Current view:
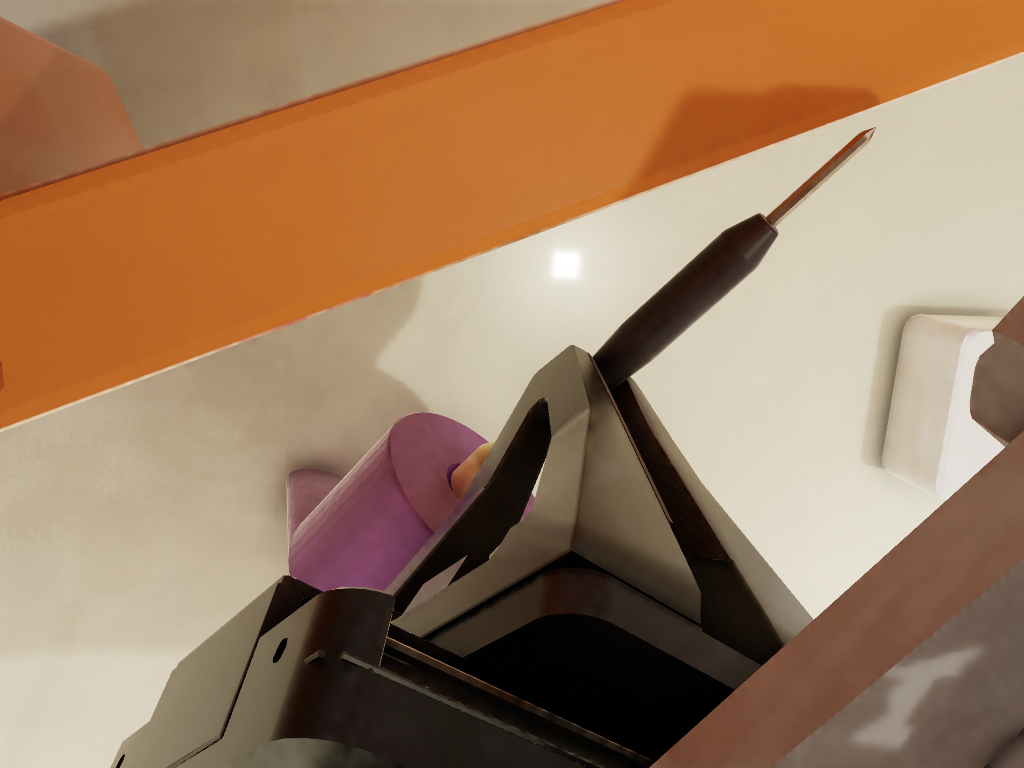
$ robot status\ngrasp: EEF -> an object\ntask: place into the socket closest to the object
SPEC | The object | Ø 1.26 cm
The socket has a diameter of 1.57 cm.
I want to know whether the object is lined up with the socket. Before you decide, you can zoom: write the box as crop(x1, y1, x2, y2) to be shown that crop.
crop(410, 430, 540, 560)
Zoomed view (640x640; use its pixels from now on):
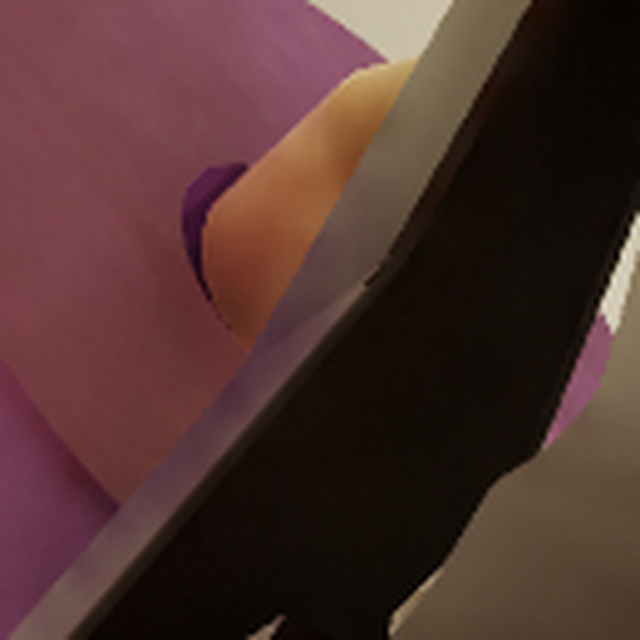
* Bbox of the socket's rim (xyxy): [181, 164, 435, 429]
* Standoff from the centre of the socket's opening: 0.5 mm
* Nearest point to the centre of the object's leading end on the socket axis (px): (317, 287)
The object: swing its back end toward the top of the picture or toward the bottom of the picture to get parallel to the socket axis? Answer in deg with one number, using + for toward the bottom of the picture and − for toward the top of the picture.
-1
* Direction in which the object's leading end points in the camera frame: [-0.63, 0.61, 0.49]
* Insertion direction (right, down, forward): [-0.65, 0.65, 0.39]
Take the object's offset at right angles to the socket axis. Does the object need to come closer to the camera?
No.
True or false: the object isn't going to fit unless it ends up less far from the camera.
False
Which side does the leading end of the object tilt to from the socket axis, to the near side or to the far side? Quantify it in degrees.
Far side, 6°
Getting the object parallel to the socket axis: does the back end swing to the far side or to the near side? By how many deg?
Far side, 6°
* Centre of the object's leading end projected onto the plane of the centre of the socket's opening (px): (286, 317)
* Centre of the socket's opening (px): (310, 293)
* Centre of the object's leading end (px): (293, 311)
